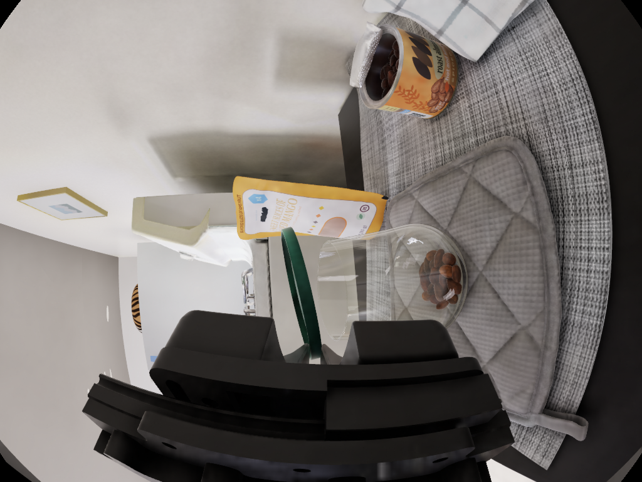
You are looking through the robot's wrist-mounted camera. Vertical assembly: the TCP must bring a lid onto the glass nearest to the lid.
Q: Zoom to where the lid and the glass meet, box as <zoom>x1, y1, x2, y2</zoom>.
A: <zoom>190, 210, 400, 420</zoom>
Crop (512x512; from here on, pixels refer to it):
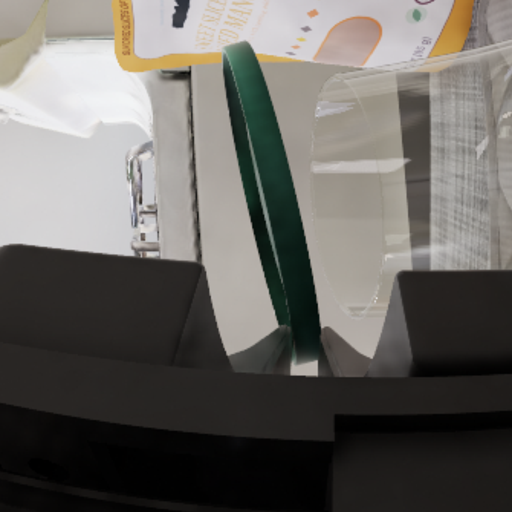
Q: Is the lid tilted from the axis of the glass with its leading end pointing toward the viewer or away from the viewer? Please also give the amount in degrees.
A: 6° toward
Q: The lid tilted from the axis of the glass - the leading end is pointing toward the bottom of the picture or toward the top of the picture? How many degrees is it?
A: 8° up
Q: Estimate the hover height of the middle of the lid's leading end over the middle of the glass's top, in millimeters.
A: 18.1
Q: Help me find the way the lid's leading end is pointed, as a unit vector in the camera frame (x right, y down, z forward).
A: [0.96, -0.19, 0.19]
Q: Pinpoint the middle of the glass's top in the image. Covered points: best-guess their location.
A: (339, 197)
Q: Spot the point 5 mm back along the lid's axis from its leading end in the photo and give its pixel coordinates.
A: (259, 204)
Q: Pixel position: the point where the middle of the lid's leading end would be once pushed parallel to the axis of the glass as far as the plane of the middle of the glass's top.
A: (340, 195)
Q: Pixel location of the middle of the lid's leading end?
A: (277, 200)
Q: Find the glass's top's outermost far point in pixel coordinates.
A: (310, 199)
